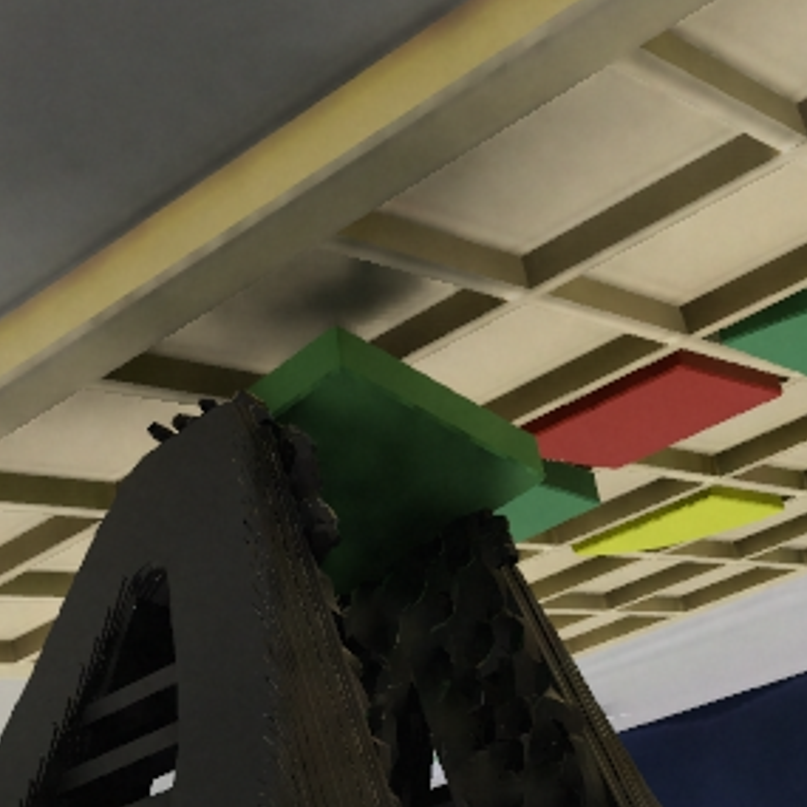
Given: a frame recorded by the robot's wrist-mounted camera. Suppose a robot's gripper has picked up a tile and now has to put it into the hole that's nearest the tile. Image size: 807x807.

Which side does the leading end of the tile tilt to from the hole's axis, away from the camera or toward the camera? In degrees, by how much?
Away, 18°

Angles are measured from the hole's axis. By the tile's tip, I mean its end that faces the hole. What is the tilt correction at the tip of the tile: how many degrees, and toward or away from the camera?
18° toward the camera
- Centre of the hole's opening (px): [308, 338]
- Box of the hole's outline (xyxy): [97, 243, 511, 412]

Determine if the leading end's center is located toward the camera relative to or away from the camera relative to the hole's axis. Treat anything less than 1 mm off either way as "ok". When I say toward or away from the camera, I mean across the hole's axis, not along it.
ok
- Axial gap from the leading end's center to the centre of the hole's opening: 12 mm

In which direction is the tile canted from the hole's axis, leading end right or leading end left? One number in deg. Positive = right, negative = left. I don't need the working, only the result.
5
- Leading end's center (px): [338, 453]
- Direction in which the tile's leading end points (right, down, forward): [-0.11, -0.74, 0.67]
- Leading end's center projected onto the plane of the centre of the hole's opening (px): [311, 337]
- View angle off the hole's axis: 68°
